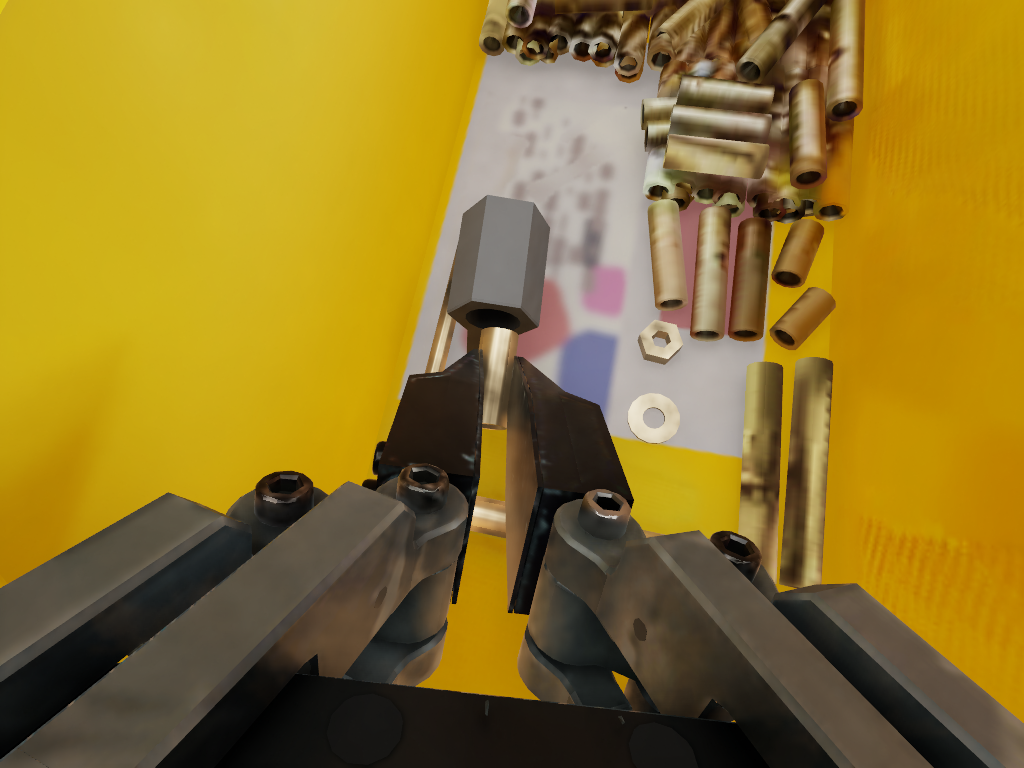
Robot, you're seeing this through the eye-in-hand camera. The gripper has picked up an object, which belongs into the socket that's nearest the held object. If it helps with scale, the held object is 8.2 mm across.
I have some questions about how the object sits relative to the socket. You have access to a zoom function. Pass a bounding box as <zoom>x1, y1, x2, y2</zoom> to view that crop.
<zoom>400, 260, 600, 460</zoom>
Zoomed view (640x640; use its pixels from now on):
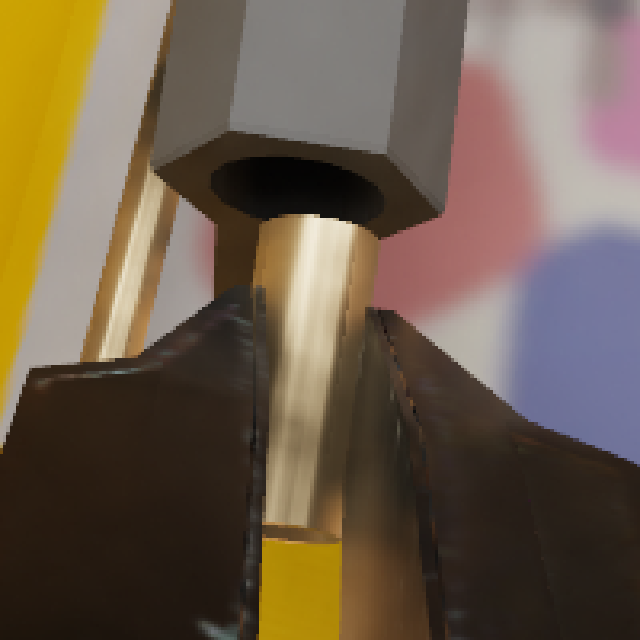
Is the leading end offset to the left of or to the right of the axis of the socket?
Right
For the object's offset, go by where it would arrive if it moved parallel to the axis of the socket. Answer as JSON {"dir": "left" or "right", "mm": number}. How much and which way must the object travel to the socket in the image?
{"dir": "left", "mm": 1.9}
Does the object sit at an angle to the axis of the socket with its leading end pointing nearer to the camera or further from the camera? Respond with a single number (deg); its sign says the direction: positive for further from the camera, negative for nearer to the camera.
-3
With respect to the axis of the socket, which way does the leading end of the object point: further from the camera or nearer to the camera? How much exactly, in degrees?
3° nearer
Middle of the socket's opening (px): [297, 193]
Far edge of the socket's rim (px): [293, 226]
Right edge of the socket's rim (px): [386, 206]
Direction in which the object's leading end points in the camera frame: [0.12, -0.97, 0.23]
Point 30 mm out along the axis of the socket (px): [238, 621]
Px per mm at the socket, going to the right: 14.5
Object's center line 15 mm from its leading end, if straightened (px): [292, 445]
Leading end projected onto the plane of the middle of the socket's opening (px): [325, 196]
